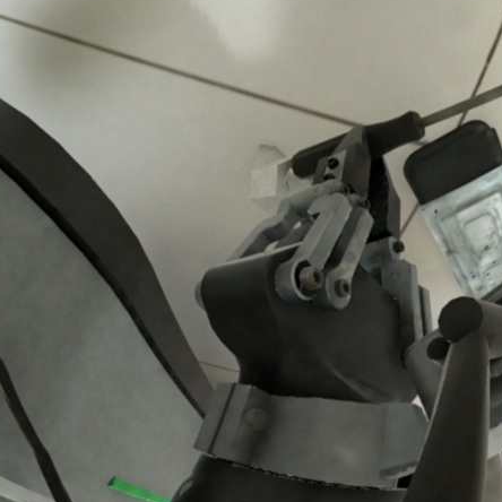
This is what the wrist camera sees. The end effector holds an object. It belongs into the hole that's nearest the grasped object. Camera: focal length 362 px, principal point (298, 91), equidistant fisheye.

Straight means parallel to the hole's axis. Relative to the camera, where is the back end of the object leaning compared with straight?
Away from the camera
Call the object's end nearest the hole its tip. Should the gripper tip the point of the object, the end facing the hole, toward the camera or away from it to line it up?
Away from it
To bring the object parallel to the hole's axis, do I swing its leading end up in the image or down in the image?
up
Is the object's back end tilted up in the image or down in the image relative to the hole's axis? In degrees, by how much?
4° up
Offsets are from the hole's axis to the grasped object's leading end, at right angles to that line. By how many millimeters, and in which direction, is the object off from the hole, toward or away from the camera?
1.6 mm away from the camera
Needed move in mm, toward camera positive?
1.6 mm
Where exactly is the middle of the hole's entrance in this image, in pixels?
(297, 183)
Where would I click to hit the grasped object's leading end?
(298, 167)
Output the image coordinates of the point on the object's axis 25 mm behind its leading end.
(331, 156)
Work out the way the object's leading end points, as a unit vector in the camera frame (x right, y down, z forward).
[-0.73, 0.37, 0.58]
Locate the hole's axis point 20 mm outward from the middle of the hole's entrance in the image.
(320, 179)
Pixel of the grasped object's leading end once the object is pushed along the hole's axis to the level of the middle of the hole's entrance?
(296, 167)
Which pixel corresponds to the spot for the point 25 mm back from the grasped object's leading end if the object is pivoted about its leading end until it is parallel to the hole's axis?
(327, 160)
